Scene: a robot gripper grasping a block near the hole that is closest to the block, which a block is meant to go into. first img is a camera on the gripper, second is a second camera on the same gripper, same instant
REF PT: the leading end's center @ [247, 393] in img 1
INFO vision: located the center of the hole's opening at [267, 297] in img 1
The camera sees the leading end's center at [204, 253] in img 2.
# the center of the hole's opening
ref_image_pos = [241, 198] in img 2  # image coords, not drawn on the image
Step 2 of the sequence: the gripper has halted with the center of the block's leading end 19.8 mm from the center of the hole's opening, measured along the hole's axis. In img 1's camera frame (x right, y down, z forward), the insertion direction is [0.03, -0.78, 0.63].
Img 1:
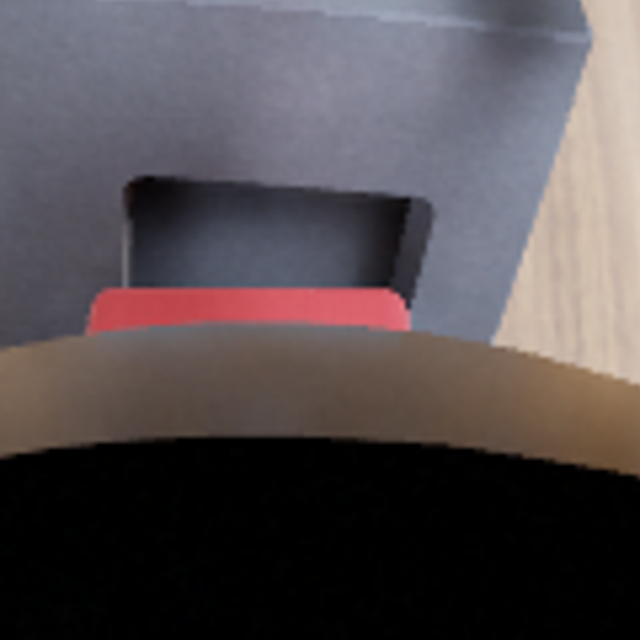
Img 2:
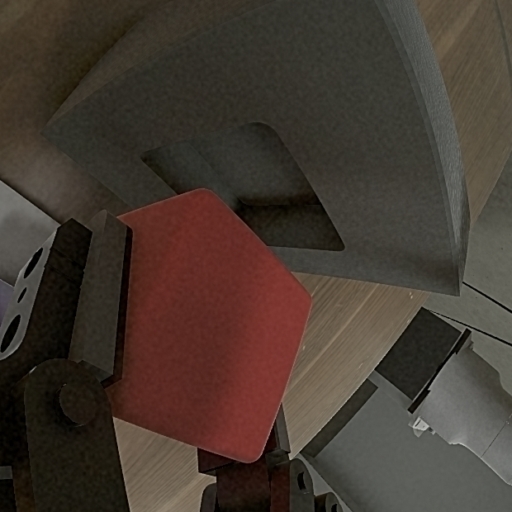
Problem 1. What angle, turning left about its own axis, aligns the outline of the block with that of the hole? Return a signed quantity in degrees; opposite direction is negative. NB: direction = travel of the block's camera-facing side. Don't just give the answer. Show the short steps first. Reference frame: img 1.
Across its leading end, its midline runs from [107, 392] to [388, 394]
Matched to the hole, that would run from [106, 384] to [387, 402]
So it's rolled about 5° left
=> -5
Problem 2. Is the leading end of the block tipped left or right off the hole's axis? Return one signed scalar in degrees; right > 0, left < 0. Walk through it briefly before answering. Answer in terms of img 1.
Leading end at [247, 393]
10 mm back along its center line: [248, 443]
If it were straight, that would be at [247, 448]
The difference has a component of 0.9 px right
At about 7.25 px/mm, that's 0.9 / 7.25 = 0.1 mm
Its back end leans asin(0.1 / 10) = 1° that way, so its leading end points left
=> -1
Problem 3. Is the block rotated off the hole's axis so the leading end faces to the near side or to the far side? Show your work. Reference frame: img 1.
Leading end at [247, 393]
10 mm back along its center line: [248, 443]
If it were straight, that would be at [247, 448]
The difference has a component of 4.8 px to the near side
At about 4.46 px/mm, that's 4.8 / 4.46 = 1.1 mm
Its back end leans asin(1.1 / 10) = 6° that way, so its leading end points to the far side
=> far side
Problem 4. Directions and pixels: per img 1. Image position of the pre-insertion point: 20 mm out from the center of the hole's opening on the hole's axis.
[267, 395]
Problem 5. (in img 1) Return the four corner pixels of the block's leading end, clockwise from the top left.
[96, 281], [401, 282], [376, 489], [116, 487]
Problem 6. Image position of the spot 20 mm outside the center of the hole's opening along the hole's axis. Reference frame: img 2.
[210, 261]
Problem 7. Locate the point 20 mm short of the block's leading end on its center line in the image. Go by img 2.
[173, 328]
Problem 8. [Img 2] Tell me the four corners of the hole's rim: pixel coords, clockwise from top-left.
[135, 154], [267, 119], [348, 252], [226, 243]
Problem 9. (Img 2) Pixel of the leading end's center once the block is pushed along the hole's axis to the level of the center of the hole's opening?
[235, 191]
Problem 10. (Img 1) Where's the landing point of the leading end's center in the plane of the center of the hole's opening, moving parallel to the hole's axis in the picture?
[249, 296]
